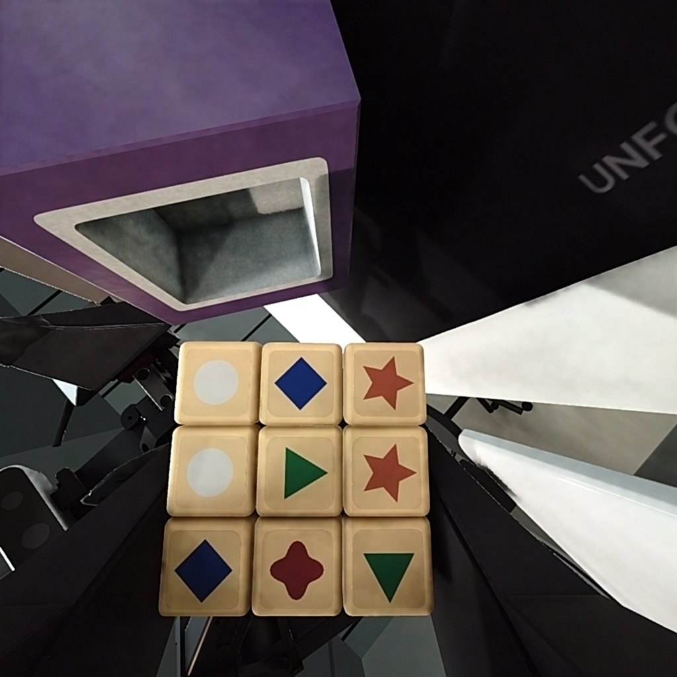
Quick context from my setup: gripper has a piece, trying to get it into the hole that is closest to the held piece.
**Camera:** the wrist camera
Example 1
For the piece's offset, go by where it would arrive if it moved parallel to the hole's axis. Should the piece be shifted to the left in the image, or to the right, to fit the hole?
It should be shifted to the left.
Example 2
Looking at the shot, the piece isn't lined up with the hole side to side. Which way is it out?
Right
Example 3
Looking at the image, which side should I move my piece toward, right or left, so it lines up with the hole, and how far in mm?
Left, 19.4 mm
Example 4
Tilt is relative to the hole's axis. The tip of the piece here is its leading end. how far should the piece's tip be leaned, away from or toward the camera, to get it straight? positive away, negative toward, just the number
+6°
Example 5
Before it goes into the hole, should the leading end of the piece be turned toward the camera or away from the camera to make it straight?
away
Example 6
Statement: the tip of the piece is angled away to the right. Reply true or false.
true
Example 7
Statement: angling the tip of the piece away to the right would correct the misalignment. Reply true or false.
false
